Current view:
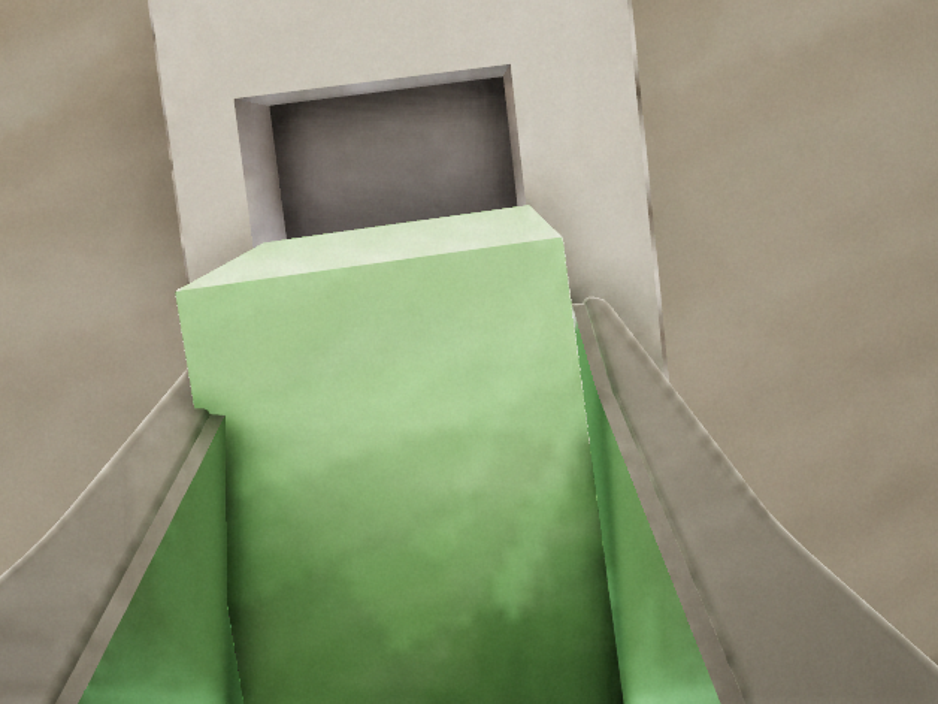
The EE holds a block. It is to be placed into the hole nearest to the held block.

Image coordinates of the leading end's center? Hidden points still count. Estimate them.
[423, 418]

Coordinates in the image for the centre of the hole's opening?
[395, 283]

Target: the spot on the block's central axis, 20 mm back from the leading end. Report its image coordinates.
[416, 476]

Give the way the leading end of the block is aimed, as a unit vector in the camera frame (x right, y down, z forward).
[0.05, -0.11, 0.99]

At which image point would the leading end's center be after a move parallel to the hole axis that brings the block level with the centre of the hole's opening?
[424, 410]

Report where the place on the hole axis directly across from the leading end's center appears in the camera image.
[393, 287]

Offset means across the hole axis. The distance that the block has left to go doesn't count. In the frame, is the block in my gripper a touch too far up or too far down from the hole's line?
down

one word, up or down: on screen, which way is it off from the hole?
down

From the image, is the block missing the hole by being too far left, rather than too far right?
No

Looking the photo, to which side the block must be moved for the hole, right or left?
Left

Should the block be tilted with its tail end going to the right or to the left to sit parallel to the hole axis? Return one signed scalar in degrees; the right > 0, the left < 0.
0

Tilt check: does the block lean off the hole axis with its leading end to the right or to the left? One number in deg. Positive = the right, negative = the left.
0

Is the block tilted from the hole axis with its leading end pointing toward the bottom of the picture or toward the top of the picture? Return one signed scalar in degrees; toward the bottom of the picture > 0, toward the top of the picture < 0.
0

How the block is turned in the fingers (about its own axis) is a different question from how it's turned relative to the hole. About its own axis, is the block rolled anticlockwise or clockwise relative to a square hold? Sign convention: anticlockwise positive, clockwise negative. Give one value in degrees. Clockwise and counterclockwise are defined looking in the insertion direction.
6

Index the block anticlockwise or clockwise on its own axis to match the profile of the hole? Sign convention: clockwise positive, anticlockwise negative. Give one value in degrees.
1
